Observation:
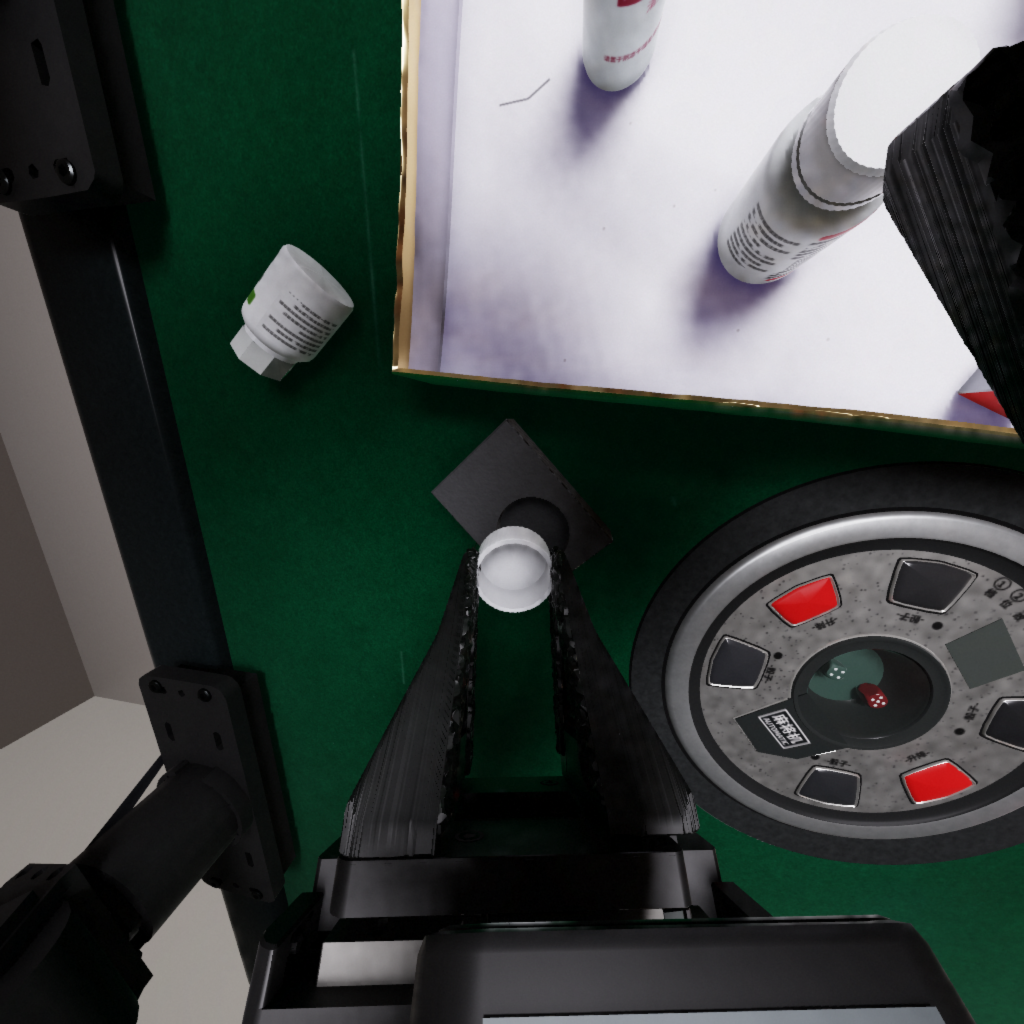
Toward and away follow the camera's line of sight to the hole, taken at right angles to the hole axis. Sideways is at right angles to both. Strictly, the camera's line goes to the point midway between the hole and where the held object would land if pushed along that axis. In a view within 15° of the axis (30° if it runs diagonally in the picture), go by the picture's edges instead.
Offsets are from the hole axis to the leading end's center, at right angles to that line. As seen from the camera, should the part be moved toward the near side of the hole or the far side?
near
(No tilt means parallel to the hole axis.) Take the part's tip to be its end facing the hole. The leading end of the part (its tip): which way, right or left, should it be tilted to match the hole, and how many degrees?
Right, 11°
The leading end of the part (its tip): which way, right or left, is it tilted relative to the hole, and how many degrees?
Left, 11°
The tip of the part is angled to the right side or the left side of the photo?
It is angled to the left side.
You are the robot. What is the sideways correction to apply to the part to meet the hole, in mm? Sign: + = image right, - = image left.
+2.8 mm
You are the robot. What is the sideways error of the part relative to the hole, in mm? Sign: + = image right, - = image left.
-2.8 mm
